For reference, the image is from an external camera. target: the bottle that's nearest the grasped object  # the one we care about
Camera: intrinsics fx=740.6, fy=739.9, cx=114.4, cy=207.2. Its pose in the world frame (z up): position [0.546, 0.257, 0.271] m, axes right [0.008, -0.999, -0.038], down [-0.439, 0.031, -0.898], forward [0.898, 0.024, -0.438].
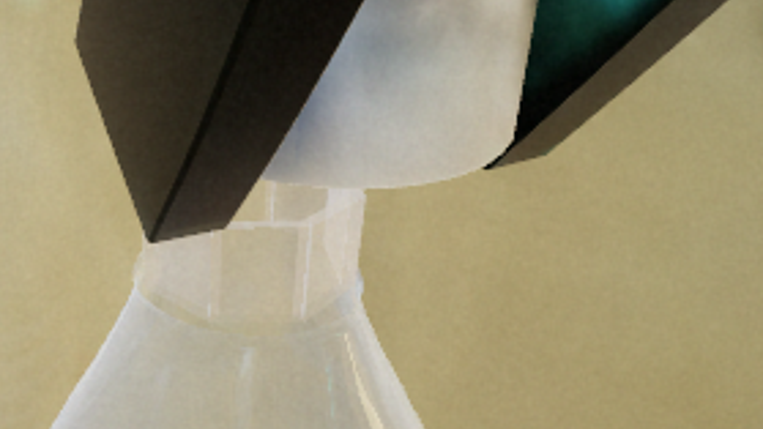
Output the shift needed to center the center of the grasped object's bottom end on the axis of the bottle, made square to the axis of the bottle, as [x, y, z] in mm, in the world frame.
[8.6, 5.3, 0.0]
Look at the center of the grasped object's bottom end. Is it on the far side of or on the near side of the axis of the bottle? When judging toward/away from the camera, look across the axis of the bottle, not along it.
Near side
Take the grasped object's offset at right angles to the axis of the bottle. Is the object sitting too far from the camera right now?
No
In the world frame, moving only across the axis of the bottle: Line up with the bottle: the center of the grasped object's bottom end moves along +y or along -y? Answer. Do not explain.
+y
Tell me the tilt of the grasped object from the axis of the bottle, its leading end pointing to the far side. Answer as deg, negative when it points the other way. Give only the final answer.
0
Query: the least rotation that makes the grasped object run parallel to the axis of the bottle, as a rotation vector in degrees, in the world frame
[1, 0, 0]
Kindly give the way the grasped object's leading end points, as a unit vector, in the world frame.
[-0.01, -0.01, -1.00]
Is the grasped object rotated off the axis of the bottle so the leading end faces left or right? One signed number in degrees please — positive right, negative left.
1
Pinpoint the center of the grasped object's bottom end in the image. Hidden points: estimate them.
(328, 128)
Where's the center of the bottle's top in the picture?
(247, 179)
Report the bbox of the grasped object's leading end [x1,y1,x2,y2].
[165, 82, 509, 196]
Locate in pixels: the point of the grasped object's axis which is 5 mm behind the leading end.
(333, 72)
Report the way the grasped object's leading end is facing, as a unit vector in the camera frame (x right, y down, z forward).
[0.05, 0.90, 0.43]
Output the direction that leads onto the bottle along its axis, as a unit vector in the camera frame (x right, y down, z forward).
[0.04, 0.90, 0.44]
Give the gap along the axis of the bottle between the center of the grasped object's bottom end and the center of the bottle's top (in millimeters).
8.4 mm
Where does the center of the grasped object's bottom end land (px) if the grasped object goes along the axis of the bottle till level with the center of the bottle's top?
(320, 214)
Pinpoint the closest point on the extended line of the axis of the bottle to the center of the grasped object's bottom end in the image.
(251, 100)
